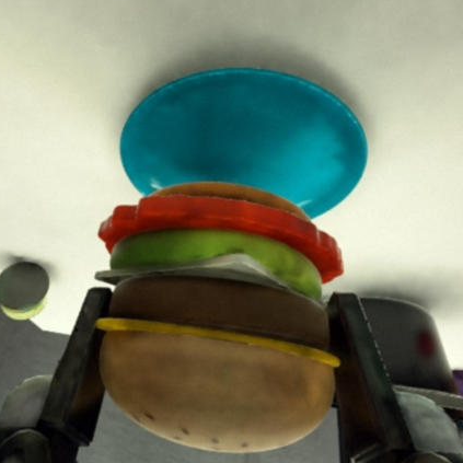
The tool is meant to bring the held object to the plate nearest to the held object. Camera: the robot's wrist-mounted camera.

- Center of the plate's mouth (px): (237, 175)
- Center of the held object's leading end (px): (221, 221)
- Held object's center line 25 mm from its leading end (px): (215, 289)
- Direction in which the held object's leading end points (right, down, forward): [0.12, -0.88, 0.46]
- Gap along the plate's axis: 26.2 mm
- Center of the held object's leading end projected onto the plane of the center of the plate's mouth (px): (227, 168)
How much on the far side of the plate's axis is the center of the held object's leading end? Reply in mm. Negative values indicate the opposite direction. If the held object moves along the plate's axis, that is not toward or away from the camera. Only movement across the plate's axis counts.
-4.4
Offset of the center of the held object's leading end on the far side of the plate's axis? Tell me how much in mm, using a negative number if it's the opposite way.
-4.4
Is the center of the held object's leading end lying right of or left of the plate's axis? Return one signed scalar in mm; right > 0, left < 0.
-4.8
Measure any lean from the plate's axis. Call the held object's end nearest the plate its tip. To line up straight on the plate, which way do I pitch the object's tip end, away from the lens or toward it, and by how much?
Away from the lens, 6°
